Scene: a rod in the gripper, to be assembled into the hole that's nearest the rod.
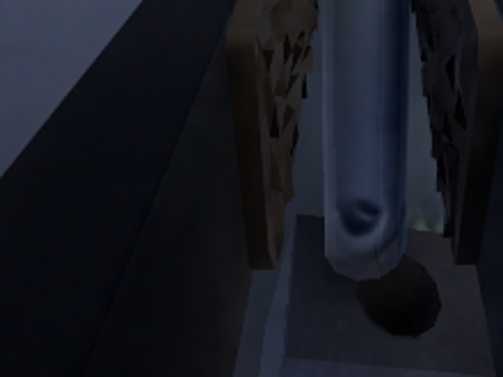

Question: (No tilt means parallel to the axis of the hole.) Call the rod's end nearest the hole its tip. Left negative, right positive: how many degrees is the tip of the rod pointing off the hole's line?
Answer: 12.9°
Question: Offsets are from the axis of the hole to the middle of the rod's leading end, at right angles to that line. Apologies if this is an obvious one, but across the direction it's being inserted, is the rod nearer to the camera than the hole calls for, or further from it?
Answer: further
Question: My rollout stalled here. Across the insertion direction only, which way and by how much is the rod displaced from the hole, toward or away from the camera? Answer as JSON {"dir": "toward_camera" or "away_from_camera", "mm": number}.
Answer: {"dir": "away_from_camera", "mm": 2}
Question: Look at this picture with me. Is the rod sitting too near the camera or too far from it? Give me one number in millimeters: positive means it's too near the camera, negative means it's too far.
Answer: -2 mm
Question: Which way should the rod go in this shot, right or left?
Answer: It should go right.
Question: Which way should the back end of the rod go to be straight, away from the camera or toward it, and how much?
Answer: Away from the camera, 5.1 degrees.
